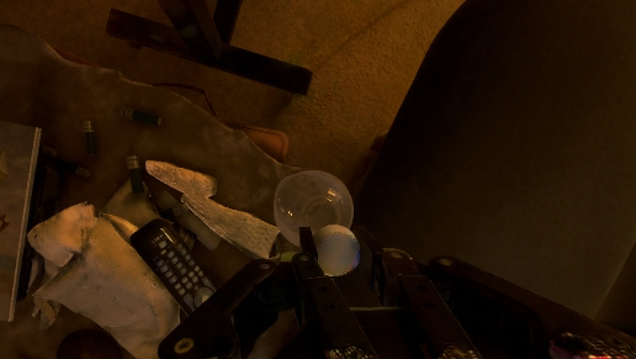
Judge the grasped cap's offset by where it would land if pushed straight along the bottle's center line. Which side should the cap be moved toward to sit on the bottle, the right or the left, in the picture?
left
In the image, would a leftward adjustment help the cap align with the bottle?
Yes
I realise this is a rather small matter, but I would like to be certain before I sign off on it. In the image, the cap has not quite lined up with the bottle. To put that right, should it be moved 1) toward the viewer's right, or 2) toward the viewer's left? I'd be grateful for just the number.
2
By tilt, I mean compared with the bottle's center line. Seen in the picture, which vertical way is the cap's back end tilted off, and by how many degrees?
Down, 12.6°
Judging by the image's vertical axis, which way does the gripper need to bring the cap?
Up
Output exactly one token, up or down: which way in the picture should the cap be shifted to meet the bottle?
up
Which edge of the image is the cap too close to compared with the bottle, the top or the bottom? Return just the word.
bottom
